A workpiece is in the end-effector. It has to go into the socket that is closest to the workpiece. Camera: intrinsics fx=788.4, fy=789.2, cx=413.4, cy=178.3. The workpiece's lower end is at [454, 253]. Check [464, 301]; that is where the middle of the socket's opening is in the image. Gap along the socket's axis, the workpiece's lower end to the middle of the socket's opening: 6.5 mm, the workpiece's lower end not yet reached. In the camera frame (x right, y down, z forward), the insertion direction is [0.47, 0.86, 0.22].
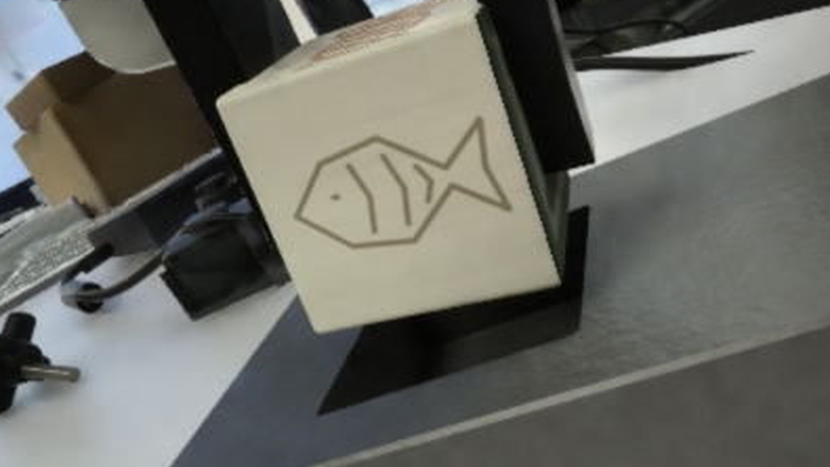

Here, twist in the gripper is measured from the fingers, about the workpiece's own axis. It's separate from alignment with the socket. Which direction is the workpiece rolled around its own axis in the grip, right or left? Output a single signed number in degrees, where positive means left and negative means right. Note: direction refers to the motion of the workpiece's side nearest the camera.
2

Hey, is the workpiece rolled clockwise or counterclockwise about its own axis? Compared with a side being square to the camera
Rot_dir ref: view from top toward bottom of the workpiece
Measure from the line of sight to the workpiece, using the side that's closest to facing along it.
clockwise

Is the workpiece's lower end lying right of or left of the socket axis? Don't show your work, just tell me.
right

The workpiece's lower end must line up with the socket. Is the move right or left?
left

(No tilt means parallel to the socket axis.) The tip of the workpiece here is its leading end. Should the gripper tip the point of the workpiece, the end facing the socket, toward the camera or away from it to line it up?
Toward the camera

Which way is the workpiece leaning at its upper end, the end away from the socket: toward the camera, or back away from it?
Toward the camera

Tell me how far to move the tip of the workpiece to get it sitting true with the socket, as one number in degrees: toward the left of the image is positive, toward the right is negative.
-8°

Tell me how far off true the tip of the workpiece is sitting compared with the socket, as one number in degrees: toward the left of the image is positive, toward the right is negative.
8°
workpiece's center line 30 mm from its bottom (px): [376, 33]
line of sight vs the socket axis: 68°
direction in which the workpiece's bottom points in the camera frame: [0.33, 0.90, 0.29]
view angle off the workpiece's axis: 67°
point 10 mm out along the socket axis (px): [429, 237]
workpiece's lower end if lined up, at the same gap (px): [441, 260]
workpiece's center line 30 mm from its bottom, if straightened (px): [342, 47]
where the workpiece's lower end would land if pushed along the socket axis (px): [477, 294]
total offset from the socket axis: 1.9 mm
